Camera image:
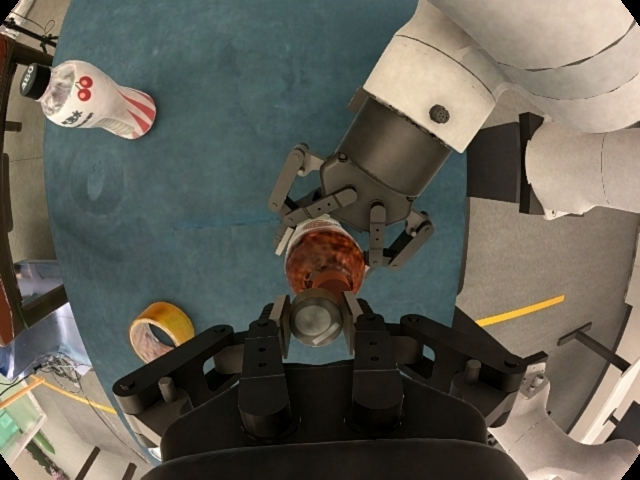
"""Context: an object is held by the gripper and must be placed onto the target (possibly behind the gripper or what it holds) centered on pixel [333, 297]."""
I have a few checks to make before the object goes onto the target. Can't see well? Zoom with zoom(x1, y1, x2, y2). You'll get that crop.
zoom(250, 230, 370, 350)
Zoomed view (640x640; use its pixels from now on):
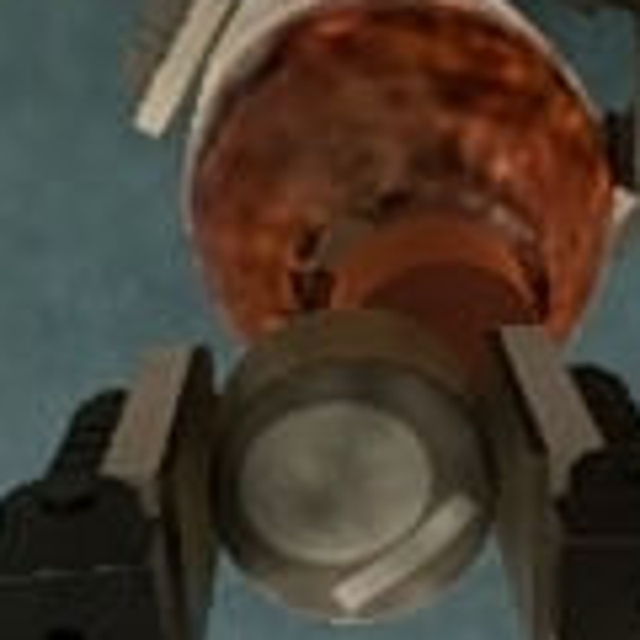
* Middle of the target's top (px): [443, 360]
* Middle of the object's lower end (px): [350, 438]
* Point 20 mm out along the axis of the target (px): [466, 439]
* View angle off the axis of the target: 25.8 deg
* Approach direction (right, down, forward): [-0.08, -0.21, 0.97]
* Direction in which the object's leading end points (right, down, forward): [-0.04, -0.07, 1.00]
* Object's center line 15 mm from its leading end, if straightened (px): [360, 506]
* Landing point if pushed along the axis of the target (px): [345, 398]

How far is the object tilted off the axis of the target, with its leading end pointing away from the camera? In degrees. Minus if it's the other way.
8.4

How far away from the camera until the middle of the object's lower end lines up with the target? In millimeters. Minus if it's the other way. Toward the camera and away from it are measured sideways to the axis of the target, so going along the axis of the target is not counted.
-2.3
